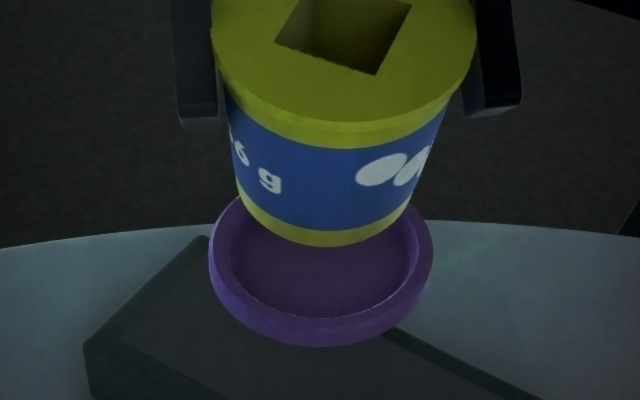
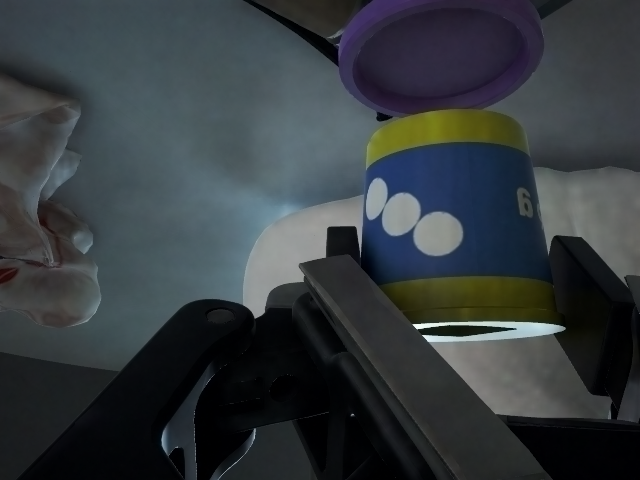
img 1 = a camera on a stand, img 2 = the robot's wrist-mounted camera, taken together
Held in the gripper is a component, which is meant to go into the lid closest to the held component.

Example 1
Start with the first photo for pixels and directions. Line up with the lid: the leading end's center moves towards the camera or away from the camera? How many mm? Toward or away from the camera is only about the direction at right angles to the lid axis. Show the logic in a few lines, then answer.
The first photo: leading end at (325, 177), lid at (320, 242)
The second photo: leading end at (444, 139), lid at (438, 66)
Let g be the gap along the axis, d the offset away from the first photo's camera, and s the offset to the right in the first photo
s ≈ 0.3 mm
In the first photo it looks 14.0 mm out along the axis: 0.69 g + 0.72 d = 14.0
In the second photo it looks 17.4 mm out along the axis: 0.81 g - 0.55 d + 0.19 s = 17.4
Solving: g = 21.0 mm, d = -0.7 mm
=> Away, 0.7 mm
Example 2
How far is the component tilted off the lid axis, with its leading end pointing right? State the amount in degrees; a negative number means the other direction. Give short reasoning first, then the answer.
Leading end at (325, 177)
30 mm back along its center line: (334, 80)
If it were straight, that would be at (329, 64)
The difference has a component of 5.1 px right
At about 5.19 px/mm, that's 5.1 / 5.19 = 1.0 mm
Its rear end leans asin(1.0 / 30) = 2° that way, so its leading end points left
=> -2
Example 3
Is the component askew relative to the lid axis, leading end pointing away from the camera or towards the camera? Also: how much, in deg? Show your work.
Leading end at (325, 177)
30 mm back along its center line: (334, 80)
If it were straight, that would be at (329, 64)
The difference has a component of 14.5 px towards the camera
At about 3.17 px/mm, that's 14.5 / 3.17 = 4.6 mm
Its rear end leans asin(4.6 / 30) = 9° that way, so its leading end points away from the camera
=> Away, 9 degrees
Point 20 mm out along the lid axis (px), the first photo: (323, 178)
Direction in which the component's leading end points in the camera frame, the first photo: [-0.06, 0.60, 0.80]
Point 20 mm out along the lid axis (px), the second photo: (444, 135)
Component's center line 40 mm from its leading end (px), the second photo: (453, 302)
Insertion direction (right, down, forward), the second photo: [0.00, -0.93, 0.38]
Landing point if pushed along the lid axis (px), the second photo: (439, 68)
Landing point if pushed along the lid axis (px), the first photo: (322, 244)
